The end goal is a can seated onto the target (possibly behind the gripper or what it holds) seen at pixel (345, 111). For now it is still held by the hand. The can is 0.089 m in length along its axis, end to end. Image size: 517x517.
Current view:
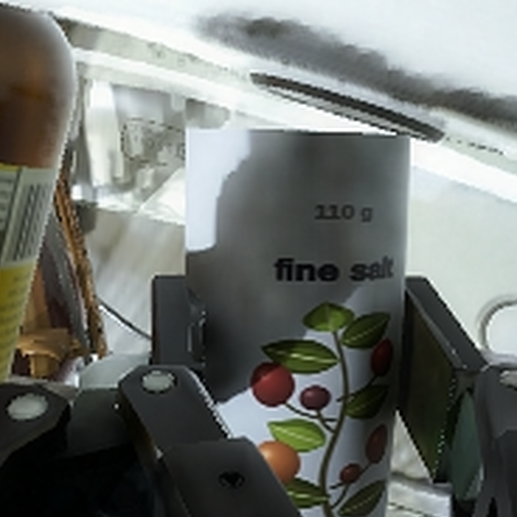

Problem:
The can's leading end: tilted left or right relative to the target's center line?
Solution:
left
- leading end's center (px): (298, 130)
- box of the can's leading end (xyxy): [185, 127, 411, 134]
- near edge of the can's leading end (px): (296, 130)
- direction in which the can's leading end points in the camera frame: [-0.01, -0.96, -0.28]
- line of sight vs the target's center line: 87°
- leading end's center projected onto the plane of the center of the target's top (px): (308, 93)
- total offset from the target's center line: 19.1 mm
